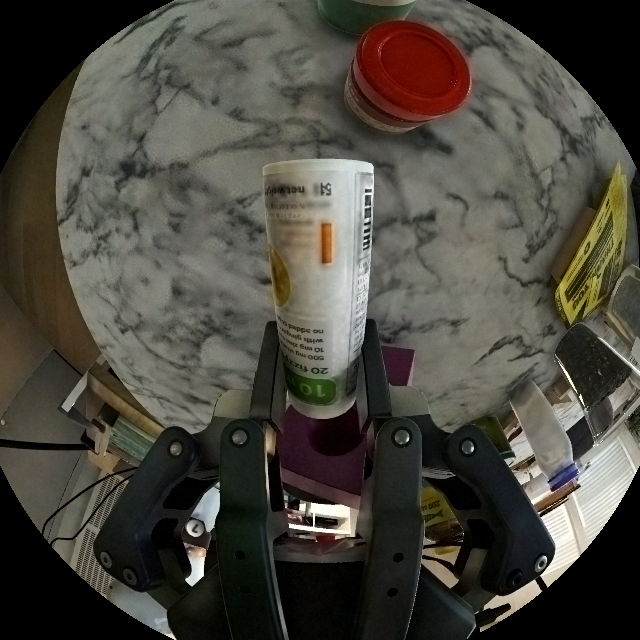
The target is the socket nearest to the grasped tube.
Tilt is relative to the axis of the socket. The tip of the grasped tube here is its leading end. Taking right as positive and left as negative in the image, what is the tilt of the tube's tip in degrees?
-10°

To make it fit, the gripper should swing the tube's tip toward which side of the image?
Right

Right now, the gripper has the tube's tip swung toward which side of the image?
Left
